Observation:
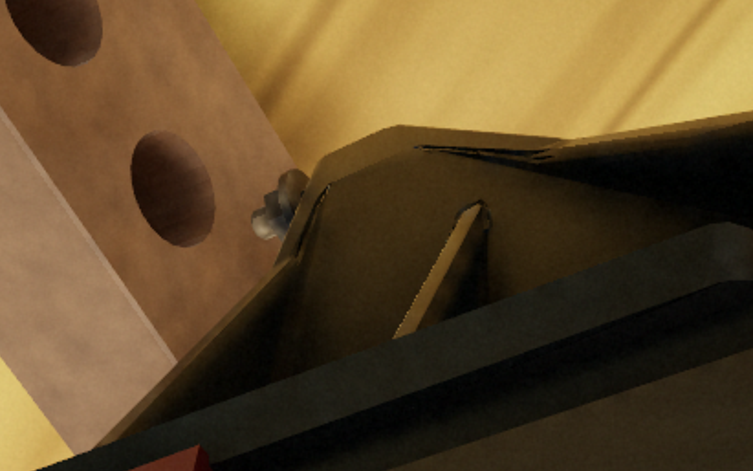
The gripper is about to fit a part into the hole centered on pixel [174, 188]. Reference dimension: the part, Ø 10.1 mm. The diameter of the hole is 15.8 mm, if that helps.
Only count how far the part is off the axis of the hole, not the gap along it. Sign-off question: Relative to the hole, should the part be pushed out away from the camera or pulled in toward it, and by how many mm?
In toward the camera, 6 mm
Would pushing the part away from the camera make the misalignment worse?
Yes
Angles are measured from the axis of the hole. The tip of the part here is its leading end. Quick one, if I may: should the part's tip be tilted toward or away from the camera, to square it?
Away
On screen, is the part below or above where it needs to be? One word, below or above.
below
